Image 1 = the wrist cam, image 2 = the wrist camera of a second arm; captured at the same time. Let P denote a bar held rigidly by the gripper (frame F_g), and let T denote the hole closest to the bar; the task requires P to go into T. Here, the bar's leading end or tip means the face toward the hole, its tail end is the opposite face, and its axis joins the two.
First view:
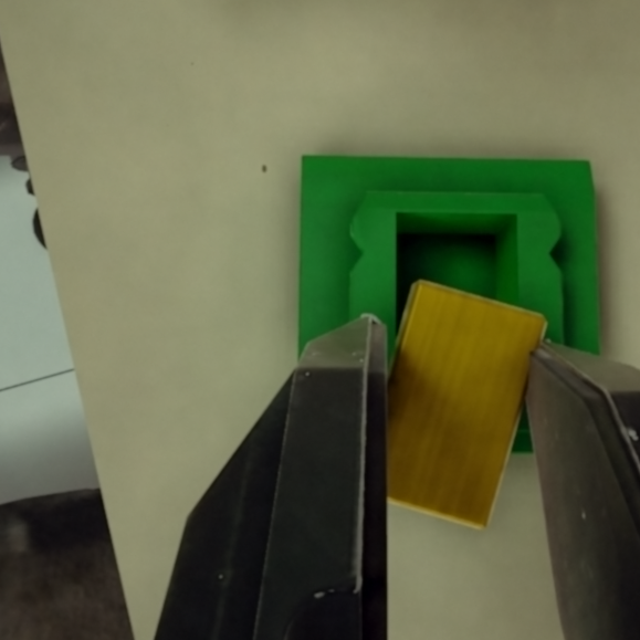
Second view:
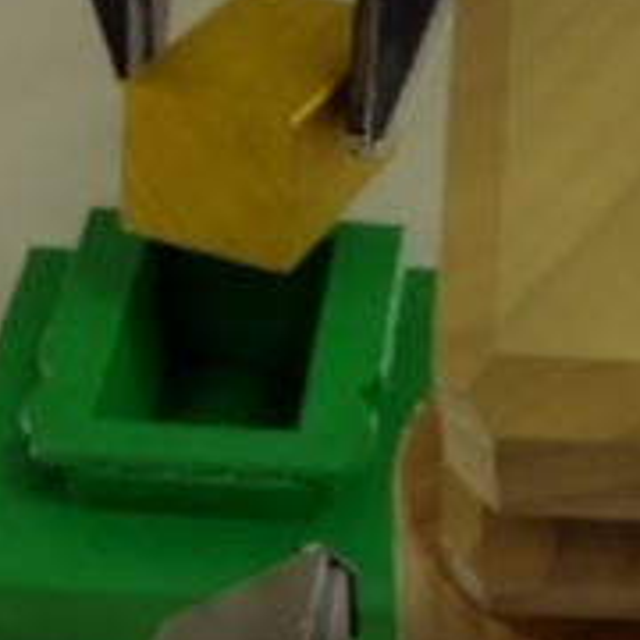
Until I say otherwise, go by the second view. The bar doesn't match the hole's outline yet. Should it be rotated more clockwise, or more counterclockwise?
It should be rotated more counterclockwise.

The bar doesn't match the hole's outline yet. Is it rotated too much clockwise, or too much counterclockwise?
It's rotated too much clockwise.

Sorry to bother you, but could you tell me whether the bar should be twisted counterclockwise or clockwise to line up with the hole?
Counterclockwise

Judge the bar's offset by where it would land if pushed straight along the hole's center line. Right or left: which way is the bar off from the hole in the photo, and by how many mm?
Right, 5 mm

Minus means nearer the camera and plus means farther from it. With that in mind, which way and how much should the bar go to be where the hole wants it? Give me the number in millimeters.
-11 mm

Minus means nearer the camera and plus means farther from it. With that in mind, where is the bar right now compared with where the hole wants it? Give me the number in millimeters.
+11 mm

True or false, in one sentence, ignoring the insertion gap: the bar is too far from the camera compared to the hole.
True, it is too far from the camera.

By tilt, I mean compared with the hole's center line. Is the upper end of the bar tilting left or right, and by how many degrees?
Right, 5.4 degrees

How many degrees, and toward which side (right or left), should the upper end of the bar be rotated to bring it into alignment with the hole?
5.4° to the left

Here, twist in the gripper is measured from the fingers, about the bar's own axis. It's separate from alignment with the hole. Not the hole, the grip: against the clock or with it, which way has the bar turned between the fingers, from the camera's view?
with

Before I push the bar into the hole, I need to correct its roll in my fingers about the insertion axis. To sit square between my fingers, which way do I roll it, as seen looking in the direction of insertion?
Counterclockwise

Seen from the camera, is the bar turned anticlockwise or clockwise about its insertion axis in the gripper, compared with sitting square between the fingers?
Clockwise

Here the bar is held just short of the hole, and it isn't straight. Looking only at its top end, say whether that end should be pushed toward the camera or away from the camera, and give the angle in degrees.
Toward the camera, 6.7°

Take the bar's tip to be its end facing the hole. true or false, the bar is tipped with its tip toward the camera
true

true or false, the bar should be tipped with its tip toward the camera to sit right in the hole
false
